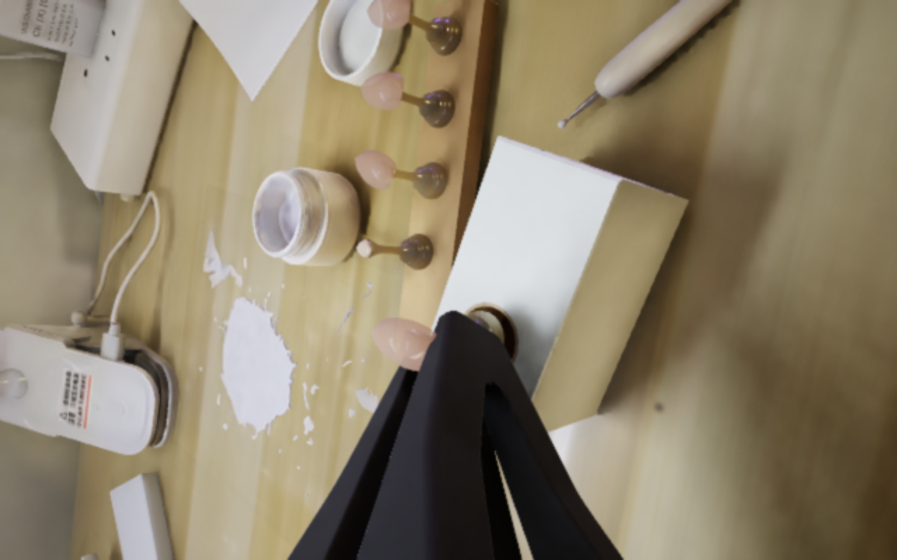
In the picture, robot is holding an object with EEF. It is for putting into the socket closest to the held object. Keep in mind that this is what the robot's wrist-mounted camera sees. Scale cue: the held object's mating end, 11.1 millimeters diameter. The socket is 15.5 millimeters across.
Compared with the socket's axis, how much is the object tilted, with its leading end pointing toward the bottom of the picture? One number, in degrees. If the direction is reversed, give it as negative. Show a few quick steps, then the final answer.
Leading end at (482, 337)
20 mm back along its center line: (422, 343)
If it were straight, that would be at (417, 344)
The difference has a component of 0.7 px toward the top of the picture
At about 5.43 px/mm, that's 0.7 / 5.43 = 0.1 mm
Its tail end leans asin(0.1 / 20) = 0° that way
Answer: 0

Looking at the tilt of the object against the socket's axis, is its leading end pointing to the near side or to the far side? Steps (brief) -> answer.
Leading end at (482, 337)
20 mm back along its center line: (422, 343)
If it were straight, that would be at (417, 344)
The difference has a component of 4.9 px to the near side
At about 3.97 px/mm, that's 4.9 / 3.97 = 1.2 mm
Its tail end leans asin(1.2 / 20) = 3° that way, so its leading end points to the far side
Answer: Far side

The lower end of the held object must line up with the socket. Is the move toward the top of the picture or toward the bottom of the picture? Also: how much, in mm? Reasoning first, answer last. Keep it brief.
Leading end at (482, 337), socket at (486, 340)
Gap along the axis ≈ 6.4 mm
Pushed straight in, it lands at (500, 335)
Its miss has a component of 3.5 px toward the top of the picture
Scale that way ≈ 4.55 px/mm
Offset = 3.5 / 4.55 = 0.8 mm
Answer: Down, 0.8 mm

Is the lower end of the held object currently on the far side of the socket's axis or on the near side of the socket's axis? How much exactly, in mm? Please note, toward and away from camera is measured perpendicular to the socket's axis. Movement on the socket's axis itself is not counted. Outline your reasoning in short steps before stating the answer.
Leading end at (482, 337), socket at (486, 340)
Gap along the axis ≈ 6.4 mm
Pushed straight in, it lands at (500, 335)
Its miss has a component of 14.4 px to the near side
Scale that way ≈ 3.67 px/mm
Offset = 14.4 / 3.67 = 3.9 mm
Answer: Near side, 3.9 mm

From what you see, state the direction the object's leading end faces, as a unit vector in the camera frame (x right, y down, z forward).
[0.60, 0.02, 0.80]

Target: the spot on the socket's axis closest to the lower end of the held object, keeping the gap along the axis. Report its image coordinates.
(468, 343)
